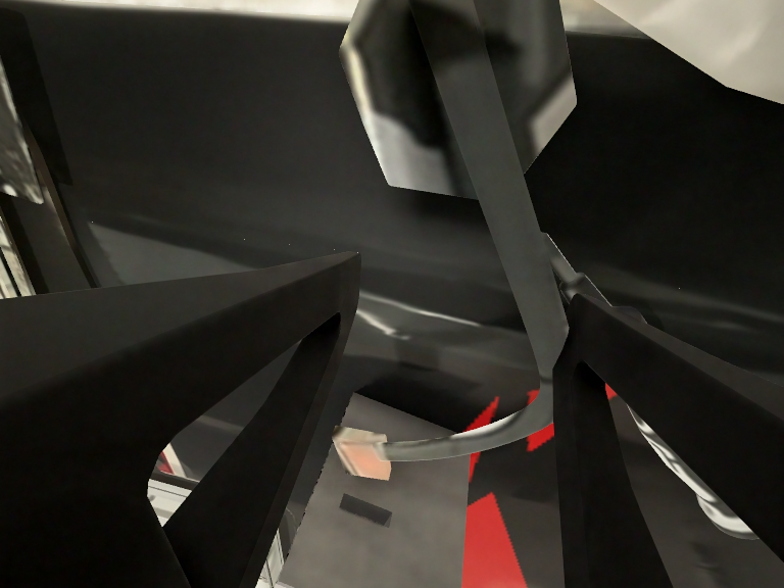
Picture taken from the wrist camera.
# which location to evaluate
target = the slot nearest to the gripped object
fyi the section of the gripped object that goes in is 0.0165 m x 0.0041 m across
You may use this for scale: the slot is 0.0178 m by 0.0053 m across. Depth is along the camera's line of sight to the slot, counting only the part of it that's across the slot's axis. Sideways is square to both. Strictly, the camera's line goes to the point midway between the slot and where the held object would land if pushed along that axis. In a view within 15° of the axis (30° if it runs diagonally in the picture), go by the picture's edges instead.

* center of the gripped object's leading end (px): [364, 472]
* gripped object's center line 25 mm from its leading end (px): [366, 424]
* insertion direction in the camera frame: [-0.29, 0.76, 0.58]
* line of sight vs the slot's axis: 27°
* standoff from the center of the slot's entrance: 13.4 mm
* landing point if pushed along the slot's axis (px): [355, 491]
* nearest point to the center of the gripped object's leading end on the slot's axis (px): [376, 491]

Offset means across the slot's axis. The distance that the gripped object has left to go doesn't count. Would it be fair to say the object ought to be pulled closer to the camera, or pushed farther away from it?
pulled

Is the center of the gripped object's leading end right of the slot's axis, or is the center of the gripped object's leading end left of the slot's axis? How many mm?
6.1 mm left

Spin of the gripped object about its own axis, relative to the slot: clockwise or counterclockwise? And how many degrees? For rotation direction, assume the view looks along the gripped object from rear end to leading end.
1° counterclockwise

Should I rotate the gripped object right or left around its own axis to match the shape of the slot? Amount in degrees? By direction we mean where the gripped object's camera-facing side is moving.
1° left

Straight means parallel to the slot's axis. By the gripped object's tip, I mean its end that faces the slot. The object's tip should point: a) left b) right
a

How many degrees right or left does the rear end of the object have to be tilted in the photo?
13° right.
